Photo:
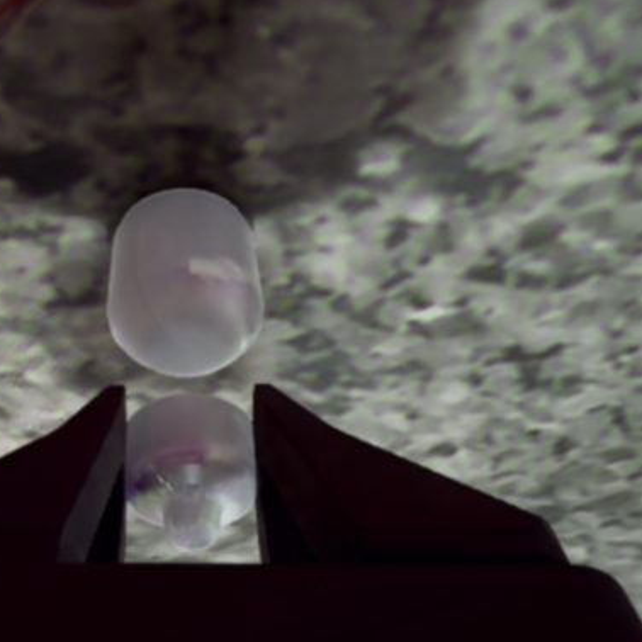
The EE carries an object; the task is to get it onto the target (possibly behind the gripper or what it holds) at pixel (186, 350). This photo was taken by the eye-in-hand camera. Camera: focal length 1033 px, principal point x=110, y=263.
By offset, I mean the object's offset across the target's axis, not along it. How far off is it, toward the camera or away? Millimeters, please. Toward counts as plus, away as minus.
-2 mm
